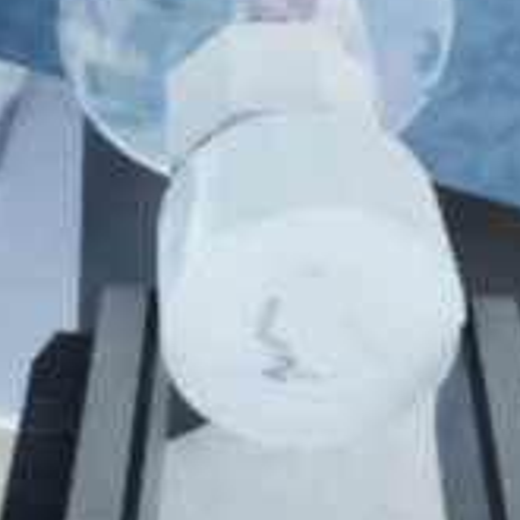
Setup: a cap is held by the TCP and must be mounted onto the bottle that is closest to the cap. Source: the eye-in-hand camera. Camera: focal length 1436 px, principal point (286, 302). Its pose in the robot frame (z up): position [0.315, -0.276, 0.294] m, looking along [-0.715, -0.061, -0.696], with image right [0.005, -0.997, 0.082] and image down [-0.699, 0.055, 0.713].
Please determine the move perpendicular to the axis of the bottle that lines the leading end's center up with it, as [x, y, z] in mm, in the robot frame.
[0.4, 1.7, 0.0]
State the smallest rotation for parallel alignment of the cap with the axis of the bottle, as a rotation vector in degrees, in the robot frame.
[0, -7, 0]
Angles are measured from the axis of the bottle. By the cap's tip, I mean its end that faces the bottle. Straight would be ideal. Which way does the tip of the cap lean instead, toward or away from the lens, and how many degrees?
Away from the lens, 7°
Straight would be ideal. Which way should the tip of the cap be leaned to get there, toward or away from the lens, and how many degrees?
Toward the lens, 7°
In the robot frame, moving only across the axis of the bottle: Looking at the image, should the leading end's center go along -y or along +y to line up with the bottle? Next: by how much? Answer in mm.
+y, 2 mm
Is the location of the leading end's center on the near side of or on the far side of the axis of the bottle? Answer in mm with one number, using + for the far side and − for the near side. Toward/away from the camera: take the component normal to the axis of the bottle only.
1
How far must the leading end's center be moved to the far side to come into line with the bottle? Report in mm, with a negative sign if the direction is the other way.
-1
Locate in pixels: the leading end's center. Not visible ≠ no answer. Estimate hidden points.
(297, 225)
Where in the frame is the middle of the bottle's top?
(280, 195)
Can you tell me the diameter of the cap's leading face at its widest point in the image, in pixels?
277 px
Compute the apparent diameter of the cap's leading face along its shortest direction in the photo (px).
225 px
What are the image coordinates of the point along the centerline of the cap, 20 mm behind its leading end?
(313, 332)
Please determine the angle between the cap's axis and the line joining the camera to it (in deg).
36°
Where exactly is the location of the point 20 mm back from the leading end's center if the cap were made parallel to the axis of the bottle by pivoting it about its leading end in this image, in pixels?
(313, 349)
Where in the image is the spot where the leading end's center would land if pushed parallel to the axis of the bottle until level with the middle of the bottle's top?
(293, 197)
